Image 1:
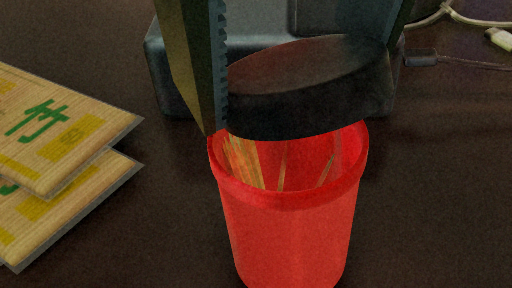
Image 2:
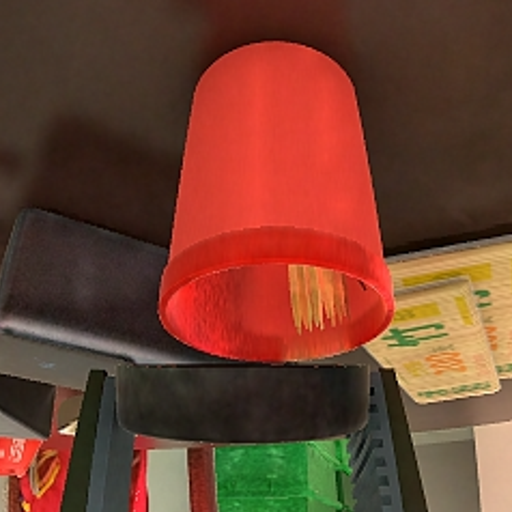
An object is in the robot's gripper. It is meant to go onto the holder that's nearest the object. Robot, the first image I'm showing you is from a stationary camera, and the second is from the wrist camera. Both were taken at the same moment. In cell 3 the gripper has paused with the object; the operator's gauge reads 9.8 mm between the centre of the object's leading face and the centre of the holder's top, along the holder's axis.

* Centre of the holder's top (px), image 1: (286, 133)
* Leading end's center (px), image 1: (304, 100)
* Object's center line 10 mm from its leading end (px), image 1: (298, 69)
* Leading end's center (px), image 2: (242, 365)
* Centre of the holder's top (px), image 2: (276, 321)
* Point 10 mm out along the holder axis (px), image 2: (277, 365)
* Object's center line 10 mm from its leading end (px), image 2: (242, 413)
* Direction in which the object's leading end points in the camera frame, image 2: [0.00, -1.00, 0.05]
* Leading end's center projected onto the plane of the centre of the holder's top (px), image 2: (243, 322)
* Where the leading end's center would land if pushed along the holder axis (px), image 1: (304, 124)
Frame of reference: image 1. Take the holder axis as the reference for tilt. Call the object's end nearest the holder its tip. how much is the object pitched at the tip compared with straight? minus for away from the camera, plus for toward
+17.4°
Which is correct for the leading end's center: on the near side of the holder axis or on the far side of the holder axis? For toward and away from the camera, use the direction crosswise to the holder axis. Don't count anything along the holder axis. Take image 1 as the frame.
Far side
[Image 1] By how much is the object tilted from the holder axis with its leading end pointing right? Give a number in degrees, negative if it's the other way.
+11.4
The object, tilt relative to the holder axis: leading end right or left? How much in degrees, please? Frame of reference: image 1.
Right, 11.4°
